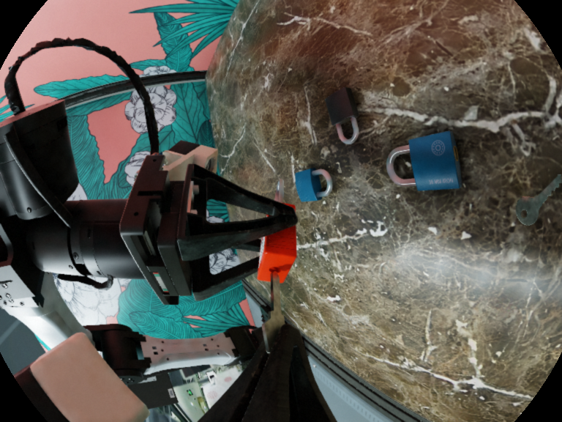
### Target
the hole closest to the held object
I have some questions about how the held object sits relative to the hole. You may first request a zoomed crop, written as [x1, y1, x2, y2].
[220, 240, 320, 340]
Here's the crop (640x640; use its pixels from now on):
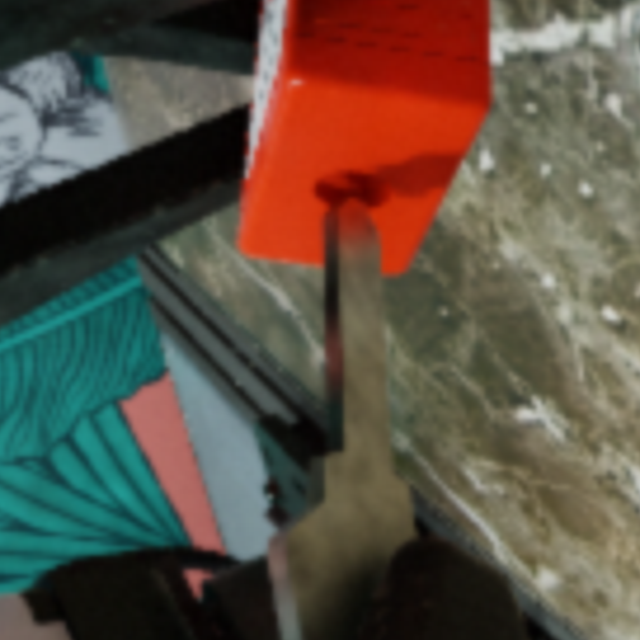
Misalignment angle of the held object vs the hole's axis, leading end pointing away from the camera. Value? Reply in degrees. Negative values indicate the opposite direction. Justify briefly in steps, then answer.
Leading end at (350, 202)
30 mm back along its center line: (360, 476)
If it were straight, that would be at (337, 477)
The difference has a component of 1.8 px closer to the camera
At about 3.19 px/mm, that's 1.8 / 3.19 = 0.6 mm
Its tail end leans asin(0.6 / 30) = 1° that way, so its leading end points farther from the camera
Answer: 1
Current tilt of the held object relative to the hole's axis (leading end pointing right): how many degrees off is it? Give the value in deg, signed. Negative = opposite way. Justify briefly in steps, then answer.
Leading end at (350, 202)
30 mm back along its center line: (360, 476)
If it were straight, that would be at (337, 477)
The difference has a component of 22.9 px right
At about 10.89 px/mm, that's 22.9 / 10.89 = 2.1 mm
Its tail end leans asin(2.1 / 30) = 4° that way, so its leading end points left
Answer: -4
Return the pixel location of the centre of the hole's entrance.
(352, 191)
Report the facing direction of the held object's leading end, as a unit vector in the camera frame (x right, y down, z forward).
[-0.05, -0.69, 0.72]
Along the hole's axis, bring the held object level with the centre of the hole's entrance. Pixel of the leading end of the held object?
(351, 189)
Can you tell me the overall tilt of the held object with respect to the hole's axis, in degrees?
4 degrees
